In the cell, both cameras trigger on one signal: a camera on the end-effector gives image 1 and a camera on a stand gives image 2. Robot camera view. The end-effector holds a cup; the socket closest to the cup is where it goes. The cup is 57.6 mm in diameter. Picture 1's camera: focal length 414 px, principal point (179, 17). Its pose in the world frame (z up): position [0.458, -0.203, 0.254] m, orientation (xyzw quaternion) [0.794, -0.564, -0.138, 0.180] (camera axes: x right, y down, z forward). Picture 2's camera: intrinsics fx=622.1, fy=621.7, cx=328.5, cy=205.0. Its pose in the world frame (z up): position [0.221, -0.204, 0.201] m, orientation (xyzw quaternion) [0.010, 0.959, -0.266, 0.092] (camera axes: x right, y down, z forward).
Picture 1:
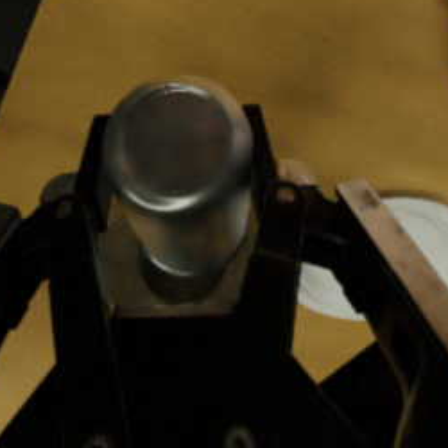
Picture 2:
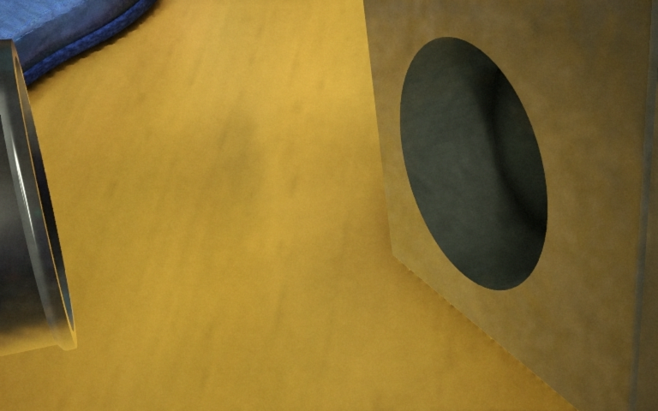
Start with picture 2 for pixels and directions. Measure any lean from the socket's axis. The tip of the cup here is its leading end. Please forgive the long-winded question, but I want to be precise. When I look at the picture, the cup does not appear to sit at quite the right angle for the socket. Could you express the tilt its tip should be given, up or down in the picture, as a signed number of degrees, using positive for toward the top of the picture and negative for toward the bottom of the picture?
+4°
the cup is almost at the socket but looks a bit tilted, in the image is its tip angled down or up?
its tip is angled down.
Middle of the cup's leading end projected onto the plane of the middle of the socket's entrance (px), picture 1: (202, 268)
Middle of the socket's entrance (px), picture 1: (182, 250)
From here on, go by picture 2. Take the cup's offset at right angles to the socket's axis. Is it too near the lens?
Yes
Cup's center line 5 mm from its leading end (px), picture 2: (17, 201)
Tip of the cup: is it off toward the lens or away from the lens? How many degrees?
Away from the lens, 5°
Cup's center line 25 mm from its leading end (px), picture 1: (187, 192)
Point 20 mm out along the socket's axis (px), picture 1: (179, 239)
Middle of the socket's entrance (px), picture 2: (461, 167)
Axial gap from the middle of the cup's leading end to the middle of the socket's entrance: 86.7 mm
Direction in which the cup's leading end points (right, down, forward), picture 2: [0.91, -0.19, 0.37]
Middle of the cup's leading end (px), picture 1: (191, 210)
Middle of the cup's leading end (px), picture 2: (46, 196)
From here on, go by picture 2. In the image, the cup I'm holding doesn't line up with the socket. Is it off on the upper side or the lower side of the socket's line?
upper
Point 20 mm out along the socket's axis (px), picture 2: (383, 189)
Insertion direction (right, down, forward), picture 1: [0.10, 0.74, 0.67]
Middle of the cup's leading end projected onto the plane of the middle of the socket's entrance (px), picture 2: (445, 97)
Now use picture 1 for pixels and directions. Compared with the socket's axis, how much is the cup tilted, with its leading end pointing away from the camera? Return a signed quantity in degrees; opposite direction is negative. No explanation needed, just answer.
6
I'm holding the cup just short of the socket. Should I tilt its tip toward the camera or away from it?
Toward the camera.
